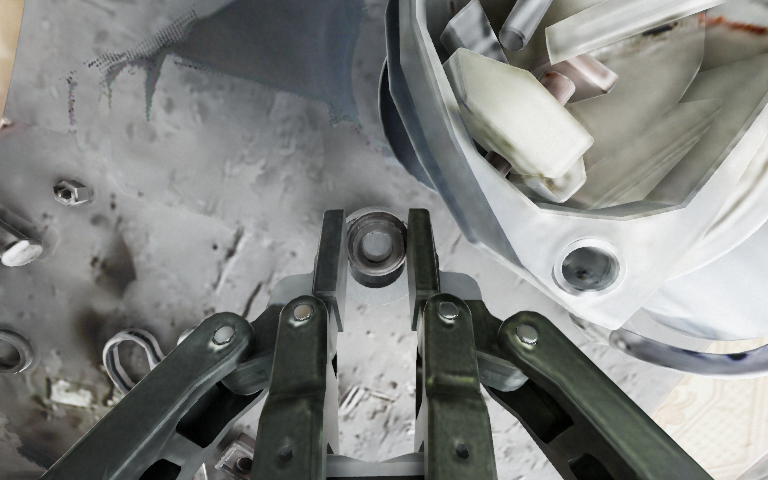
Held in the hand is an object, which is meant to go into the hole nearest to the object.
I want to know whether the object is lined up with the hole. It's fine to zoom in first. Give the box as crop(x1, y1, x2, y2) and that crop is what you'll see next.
crop(290, 140, 460, 310)
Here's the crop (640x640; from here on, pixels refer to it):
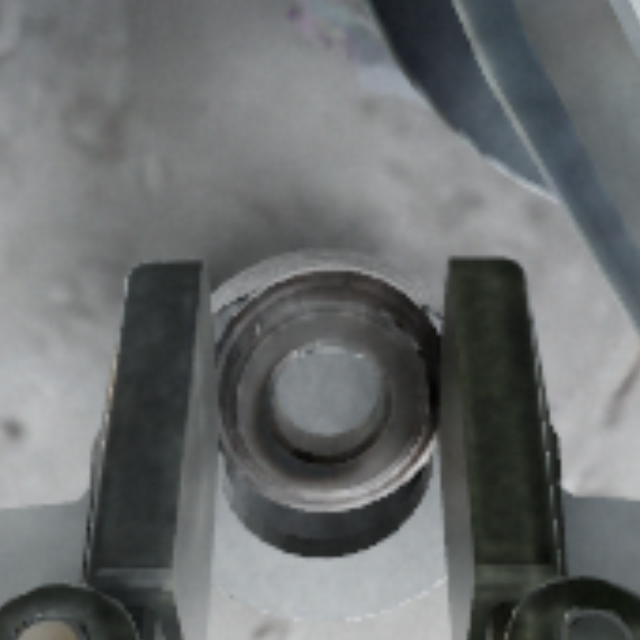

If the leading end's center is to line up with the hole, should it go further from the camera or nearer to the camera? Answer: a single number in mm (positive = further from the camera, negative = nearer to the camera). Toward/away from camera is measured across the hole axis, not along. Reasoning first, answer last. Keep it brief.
Leading end at (328, 382), hole at (326, 457)
Gap along the axis ≈ 12.2 mm
Pushed straight in, it lands at (328, 354)
Its miss has a component of 102.9 px nearer to the camera
Scale that way ≈ 8.14 px/mm
Offset = 102.9 / 8.14 = 12.6 mm
Final answer: +12.6

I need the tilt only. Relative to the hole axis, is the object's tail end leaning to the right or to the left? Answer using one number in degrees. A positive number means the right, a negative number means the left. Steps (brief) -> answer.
Leading end at (328, 382)
10 mm back along its center line: (328, 401)
If it were straight, that would be at (328, 410)
The difference has a component of 0.5 px to the left
At about 10.15 px/mm, that's 0.5 / 10.15 = 0.0 mm
Its tail end leans asin(0.0 / 10) = 0° that way
Final answer: 0

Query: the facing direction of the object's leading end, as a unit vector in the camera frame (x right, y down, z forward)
[-0.02, -0.18, 0.98]

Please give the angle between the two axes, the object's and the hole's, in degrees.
5
